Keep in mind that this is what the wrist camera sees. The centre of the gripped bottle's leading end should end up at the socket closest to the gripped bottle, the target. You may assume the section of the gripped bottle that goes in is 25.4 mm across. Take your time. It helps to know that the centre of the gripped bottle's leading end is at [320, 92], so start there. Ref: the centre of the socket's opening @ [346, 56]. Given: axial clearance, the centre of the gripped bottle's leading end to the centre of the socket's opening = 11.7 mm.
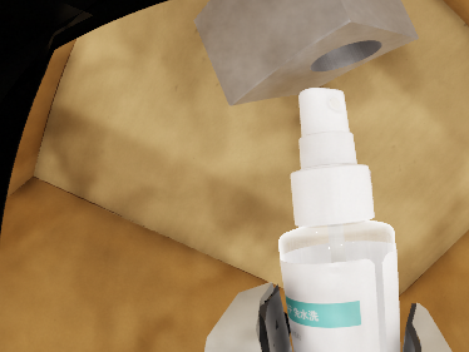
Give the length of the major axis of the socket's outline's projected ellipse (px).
75 px

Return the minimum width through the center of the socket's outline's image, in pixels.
20 px

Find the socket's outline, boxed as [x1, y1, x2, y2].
[310, 40, 382, 71]

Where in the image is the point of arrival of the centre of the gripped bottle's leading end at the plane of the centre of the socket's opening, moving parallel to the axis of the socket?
[308, 62]

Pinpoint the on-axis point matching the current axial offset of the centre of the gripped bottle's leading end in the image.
[358, 84]

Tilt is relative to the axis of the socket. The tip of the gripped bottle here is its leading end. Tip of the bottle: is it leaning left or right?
Right.

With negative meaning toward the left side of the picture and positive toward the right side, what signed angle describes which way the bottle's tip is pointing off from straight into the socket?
+15°

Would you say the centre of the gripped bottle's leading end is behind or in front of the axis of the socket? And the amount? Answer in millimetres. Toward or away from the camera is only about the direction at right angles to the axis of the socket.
In front, 9.4 mm

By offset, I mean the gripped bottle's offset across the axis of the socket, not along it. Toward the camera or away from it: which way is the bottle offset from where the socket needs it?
Toward

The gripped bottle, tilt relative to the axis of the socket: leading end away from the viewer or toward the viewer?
Away

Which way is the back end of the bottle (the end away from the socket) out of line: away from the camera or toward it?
Toward it

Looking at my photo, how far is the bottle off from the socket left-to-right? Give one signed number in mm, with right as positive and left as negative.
-12.8 mm

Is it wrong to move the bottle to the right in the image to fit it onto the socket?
No

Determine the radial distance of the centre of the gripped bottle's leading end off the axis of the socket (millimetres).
15.9 mm
